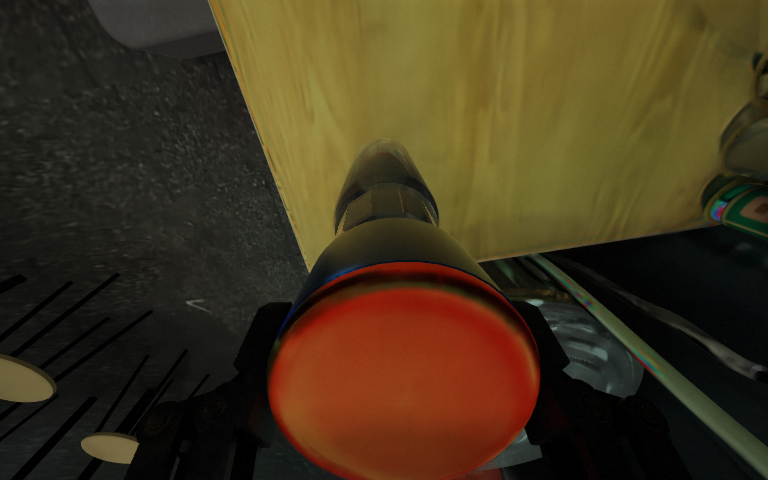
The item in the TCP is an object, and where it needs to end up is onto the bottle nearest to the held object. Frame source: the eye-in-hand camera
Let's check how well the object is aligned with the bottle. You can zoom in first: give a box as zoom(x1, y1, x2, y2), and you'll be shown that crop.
zoom(220, 70, 590, 440)
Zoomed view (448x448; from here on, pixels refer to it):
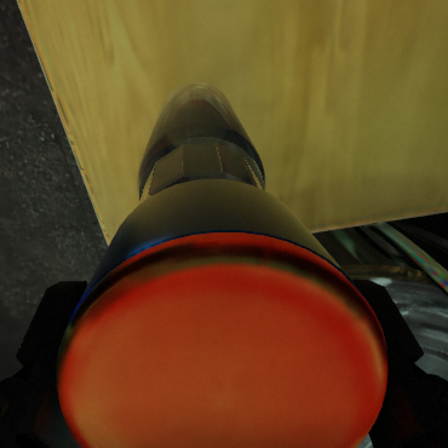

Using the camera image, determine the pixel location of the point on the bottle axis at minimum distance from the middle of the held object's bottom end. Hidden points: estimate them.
(208, 289)

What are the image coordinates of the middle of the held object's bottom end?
(210, 278)

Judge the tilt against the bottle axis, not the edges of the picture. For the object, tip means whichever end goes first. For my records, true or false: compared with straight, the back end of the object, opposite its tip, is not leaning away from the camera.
True

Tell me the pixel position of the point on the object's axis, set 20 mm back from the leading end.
(215, 321)

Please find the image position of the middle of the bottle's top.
(204, 235)

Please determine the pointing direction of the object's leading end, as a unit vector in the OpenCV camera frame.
[-0.02, -0.30, 0.95]

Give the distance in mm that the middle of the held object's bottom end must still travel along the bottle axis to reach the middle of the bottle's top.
29.1 mm

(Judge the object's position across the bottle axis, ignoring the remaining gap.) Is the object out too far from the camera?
No

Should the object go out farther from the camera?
Yes

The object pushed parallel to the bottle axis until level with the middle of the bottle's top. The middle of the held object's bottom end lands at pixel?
(206, 225)

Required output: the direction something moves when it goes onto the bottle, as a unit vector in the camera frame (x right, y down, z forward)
[-0.03, -0.50, 0.87]
